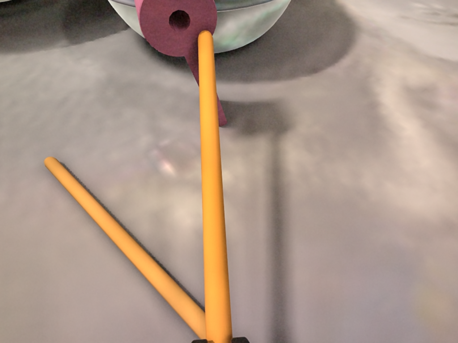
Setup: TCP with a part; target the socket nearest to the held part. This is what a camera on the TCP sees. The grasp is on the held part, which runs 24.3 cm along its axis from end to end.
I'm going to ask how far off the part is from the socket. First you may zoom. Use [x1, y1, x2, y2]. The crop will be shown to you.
[140, 0, 260, 120]
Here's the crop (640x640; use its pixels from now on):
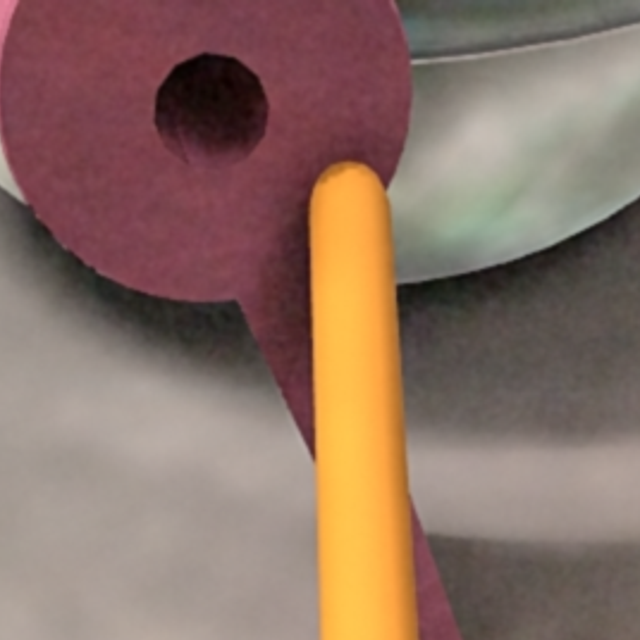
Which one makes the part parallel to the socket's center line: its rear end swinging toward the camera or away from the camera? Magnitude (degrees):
9° toward
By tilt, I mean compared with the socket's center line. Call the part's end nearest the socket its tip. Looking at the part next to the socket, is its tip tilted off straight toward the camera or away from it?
Its tip is tilted off toward the camera.
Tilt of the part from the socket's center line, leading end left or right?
right
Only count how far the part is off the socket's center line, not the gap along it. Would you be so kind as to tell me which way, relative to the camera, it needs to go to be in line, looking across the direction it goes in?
Toward the camera
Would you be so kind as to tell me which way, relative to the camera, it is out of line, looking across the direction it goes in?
Away from the camera
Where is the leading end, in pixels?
(348, 188)
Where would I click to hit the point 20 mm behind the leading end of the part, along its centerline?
(357, 377)
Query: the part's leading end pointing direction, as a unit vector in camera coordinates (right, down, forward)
[-0.07, -0.92, 0.40]
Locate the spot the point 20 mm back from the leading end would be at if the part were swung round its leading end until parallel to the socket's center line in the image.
(412, 324)
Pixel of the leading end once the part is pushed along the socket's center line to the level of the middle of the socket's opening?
(344, 177)
